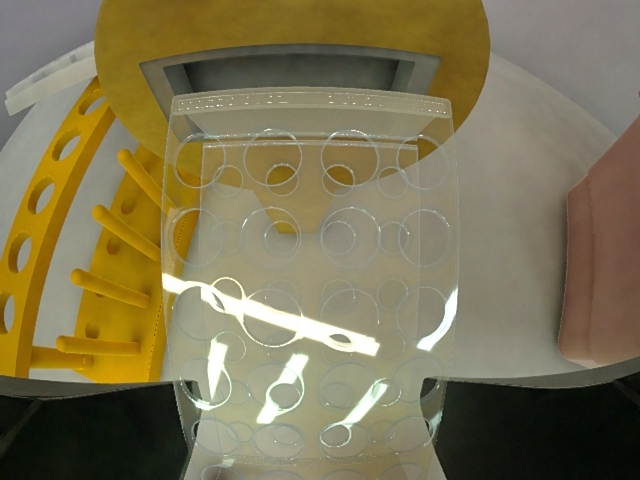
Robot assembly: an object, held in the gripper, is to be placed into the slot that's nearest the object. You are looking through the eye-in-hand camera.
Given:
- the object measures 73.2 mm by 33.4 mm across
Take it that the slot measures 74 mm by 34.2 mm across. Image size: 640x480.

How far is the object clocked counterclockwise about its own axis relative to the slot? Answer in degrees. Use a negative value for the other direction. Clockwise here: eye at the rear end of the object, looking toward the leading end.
0
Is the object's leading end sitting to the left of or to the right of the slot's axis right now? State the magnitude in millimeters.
right, 7 mm
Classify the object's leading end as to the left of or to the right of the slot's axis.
right
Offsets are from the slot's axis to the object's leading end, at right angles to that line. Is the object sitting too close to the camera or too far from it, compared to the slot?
Too close
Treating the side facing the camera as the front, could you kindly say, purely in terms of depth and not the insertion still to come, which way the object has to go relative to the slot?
Toward the back
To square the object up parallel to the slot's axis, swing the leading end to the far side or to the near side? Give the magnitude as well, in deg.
far side, 20 degrees
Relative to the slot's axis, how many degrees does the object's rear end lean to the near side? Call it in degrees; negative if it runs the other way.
-20
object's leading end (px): (311, 112)
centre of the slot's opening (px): (288, 96)
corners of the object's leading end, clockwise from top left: (172, 95), (450, 98), (410, 137), (210, 135)
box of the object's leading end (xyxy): [172, 95, 450, 137]
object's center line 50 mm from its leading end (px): (310, 283)
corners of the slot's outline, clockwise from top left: (162, 66), (416, 61), (390, 134), (193, 136)
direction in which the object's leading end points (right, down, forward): [0.00, -1.00, -0.01]
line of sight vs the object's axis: 65 degrees
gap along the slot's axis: 8 mm
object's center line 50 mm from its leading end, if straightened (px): (313, 282)
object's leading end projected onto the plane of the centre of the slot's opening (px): (311, 94)
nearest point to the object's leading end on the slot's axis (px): (286, 115)
